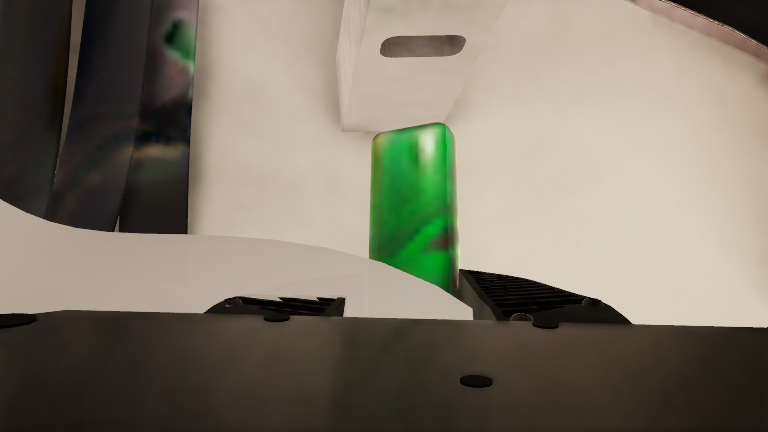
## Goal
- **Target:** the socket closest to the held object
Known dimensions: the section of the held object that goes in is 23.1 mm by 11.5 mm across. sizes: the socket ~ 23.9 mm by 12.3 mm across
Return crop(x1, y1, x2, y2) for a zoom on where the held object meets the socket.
crop(280, 0, 620, 340)
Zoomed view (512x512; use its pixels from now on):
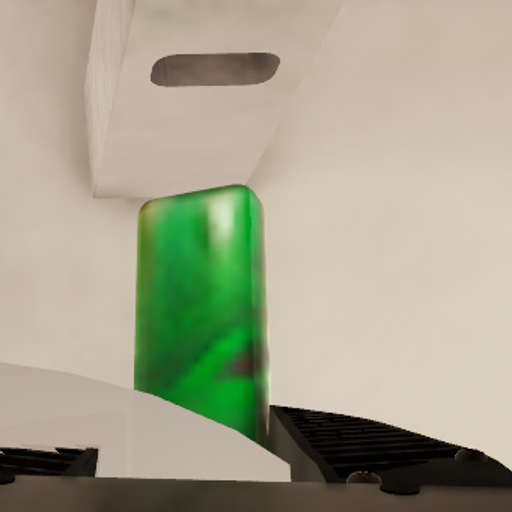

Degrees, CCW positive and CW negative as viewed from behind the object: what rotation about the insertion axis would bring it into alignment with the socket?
-31°

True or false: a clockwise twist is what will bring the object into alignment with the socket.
True

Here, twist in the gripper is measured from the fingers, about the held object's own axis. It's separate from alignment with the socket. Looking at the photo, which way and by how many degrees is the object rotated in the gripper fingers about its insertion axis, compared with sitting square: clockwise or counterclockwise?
counterclockwise, 21°

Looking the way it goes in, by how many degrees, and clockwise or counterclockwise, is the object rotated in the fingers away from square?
It's rotated 21° counterclockwise away from square.

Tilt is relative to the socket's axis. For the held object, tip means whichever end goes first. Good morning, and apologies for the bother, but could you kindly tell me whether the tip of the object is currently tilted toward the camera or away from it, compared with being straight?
Away

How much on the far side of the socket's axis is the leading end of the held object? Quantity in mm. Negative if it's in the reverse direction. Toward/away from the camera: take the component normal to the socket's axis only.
3.0

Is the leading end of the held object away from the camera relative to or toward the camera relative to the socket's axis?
Away

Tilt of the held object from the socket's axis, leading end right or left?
Right

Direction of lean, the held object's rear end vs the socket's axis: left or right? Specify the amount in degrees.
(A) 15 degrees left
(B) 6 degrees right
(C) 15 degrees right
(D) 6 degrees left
D

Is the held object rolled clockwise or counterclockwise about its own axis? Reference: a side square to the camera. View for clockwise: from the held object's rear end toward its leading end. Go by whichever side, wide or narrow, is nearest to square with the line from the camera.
Counterclockwise
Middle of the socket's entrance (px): (215, 70)
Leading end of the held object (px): (200, 198)
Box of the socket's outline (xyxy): [150, 52, 280, 86]
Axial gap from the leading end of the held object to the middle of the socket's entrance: 23.6 mm
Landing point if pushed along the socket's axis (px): (187, 81)
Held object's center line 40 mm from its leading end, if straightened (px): (224, 413)
